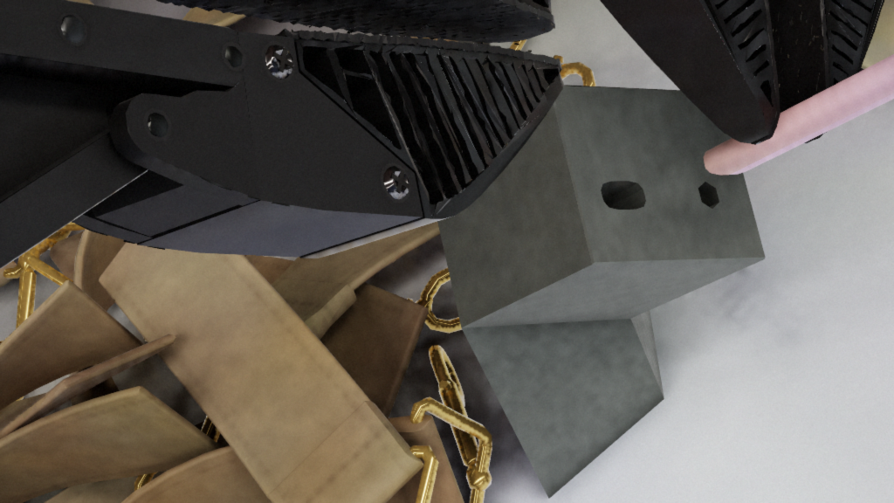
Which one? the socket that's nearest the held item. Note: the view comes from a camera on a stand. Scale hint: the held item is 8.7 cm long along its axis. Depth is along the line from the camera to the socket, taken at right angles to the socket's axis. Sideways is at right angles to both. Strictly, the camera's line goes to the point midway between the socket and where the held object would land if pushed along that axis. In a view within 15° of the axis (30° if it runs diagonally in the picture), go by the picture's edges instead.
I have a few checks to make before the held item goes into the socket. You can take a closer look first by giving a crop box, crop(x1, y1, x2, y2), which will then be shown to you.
crop(494, 10, 894, 410)
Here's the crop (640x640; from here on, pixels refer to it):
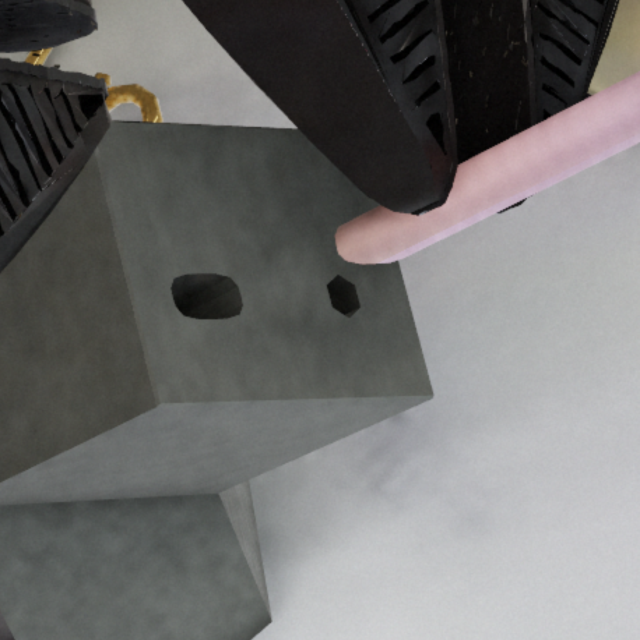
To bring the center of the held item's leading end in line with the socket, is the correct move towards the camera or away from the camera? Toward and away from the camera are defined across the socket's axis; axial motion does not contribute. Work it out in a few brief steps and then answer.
Leading end at (362, 247), socket at (207, 296)
Gap along the axis ≈ 21.5 mm
Pushed straight in, it lands at (252, 302)
Its miss has a component of 37.7 px away from the camera
Scale that way ≈ 5.03 px/mm
Offset = 37.7 / 5.03 = 7.5 mm
Answer: towards
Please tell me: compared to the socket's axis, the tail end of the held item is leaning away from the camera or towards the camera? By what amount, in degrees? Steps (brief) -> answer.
If it were straight, the held item would be seen about 50° from end-on
It's seen about 45° from end-on
Its tail end leans 50 - 45 = 5° towards the camera, so its leading end points away from the camera
Answer: 5° towards
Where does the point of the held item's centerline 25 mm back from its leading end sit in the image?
(490, 182)
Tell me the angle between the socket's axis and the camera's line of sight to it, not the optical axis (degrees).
47
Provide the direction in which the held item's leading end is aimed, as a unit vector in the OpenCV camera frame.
[-0.52, 0.29, 0.80]
